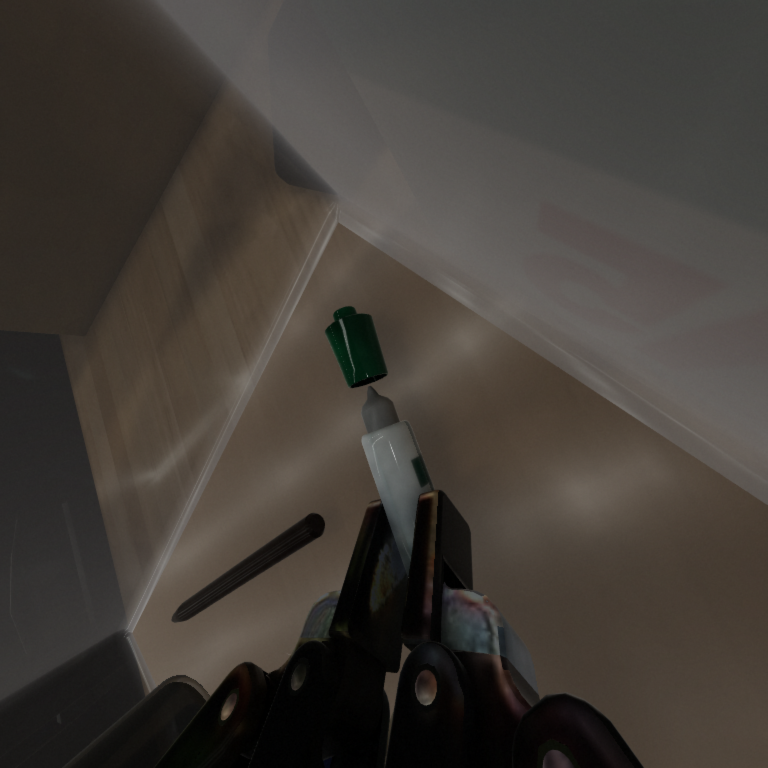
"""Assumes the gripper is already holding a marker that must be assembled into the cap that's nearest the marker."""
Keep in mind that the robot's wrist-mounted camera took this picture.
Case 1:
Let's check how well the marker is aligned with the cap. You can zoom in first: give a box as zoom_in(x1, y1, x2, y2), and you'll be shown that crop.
zoom_in(280, 370, 480, 570)
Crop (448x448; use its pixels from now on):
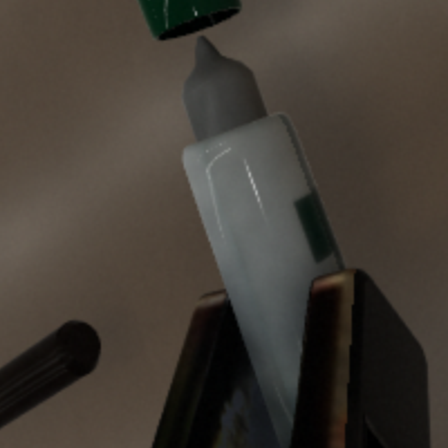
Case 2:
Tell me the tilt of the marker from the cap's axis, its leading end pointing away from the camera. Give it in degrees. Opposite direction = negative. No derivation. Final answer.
1
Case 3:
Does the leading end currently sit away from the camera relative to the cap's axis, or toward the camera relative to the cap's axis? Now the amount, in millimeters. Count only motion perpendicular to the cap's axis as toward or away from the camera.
Can't tell exactly from this view: probably between 7.0 mm toward and 3.0 mm away. A closer look or another angle would help.
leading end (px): [200, 36]
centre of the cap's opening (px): [198, 24]
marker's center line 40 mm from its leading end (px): [291, 291]
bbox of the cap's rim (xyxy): [157, 8, 238, 40]
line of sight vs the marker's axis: 82°
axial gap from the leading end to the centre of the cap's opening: 2.1 mm
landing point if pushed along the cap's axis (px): [195, 23]
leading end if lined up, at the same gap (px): [203, 37]
